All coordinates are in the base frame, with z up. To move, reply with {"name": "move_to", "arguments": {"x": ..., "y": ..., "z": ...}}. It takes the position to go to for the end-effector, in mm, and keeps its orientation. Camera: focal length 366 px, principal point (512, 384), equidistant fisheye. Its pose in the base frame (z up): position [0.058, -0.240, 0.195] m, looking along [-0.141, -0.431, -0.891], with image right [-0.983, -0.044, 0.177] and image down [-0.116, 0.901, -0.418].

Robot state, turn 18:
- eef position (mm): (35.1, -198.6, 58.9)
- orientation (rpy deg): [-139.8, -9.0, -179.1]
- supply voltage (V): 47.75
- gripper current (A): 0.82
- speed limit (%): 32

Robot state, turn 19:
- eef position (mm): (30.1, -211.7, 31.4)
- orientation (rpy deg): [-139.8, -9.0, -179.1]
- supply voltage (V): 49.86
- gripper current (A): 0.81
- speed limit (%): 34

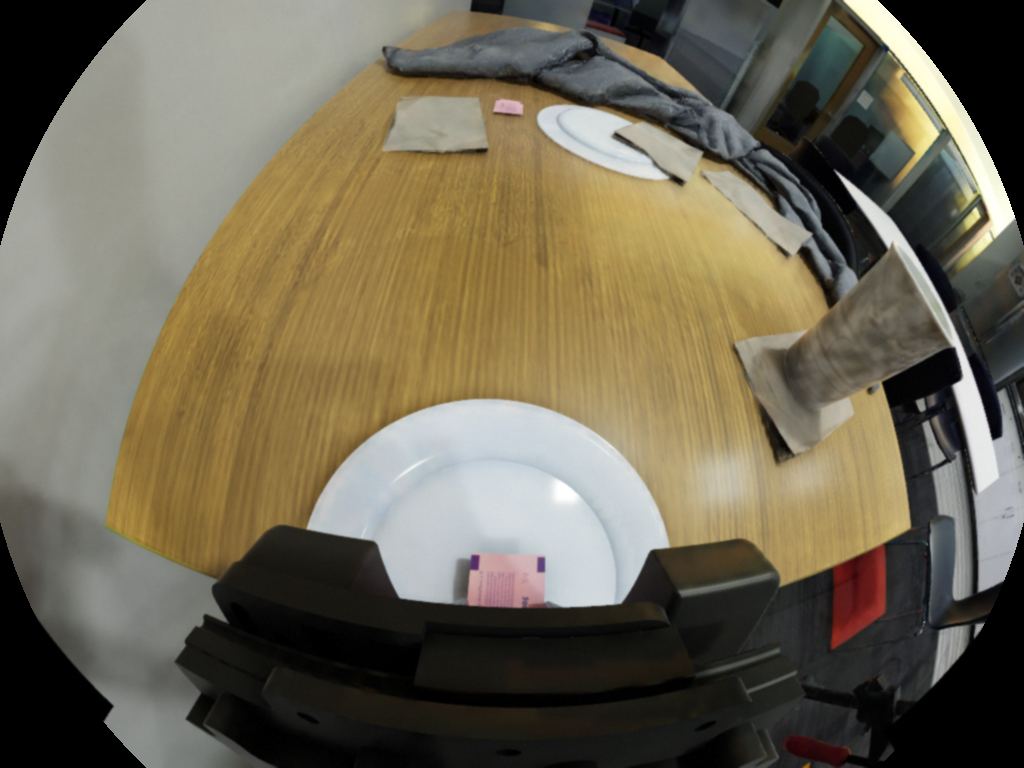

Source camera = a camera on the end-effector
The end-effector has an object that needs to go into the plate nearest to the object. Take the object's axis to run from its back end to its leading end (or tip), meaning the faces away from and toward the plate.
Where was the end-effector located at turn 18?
(35.1, -198.6, 58.9)

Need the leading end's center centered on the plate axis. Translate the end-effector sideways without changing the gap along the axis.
{"name": "move_to", "arguments": {"x": 32.8, "y": -226.2, "z": 31.4}}

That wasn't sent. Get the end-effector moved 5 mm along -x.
{"name": "move_to", "arguments": {"x": 25.1, "y": -211.7, "z": 31.4}}

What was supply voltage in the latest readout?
49.86 V
